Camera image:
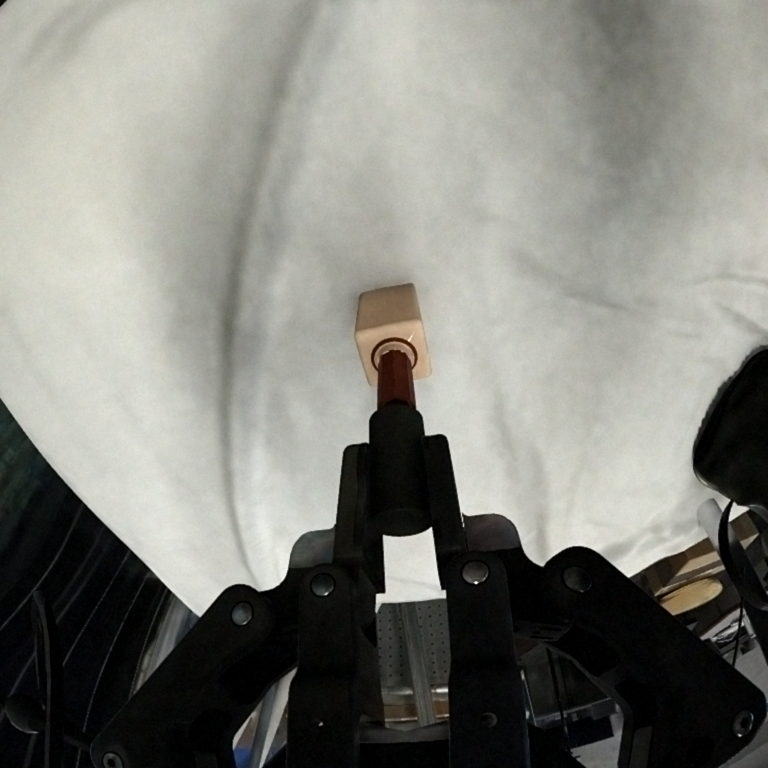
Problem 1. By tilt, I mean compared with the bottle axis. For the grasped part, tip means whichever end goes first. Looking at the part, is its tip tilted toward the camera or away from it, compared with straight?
toward
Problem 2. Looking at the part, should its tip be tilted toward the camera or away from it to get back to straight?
away
